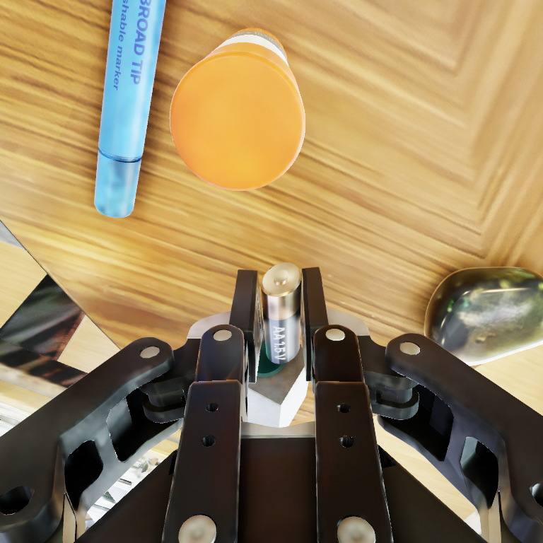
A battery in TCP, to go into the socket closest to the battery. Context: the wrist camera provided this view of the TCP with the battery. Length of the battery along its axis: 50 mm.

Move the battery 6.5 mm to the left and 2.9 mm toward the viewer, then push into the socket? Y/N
No. Tilt the battery's rear end 4° to the right and 4° away from the viewer, pivoting on its leading end. Then make that move, and slide it straight in.

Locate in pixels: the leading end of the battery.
(282, 350)

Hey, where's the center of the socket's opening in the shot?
(266, 358)

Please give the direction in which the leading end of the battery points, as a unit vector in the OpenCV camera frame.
[0.03, 0.64, 0.77]

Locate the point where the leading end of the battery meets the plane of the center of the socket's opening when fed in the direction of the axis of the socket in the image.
(282, 353)

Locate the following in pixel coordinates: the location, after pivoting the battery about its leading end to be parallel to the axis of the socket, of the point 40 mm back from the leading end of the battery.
(288, 287)
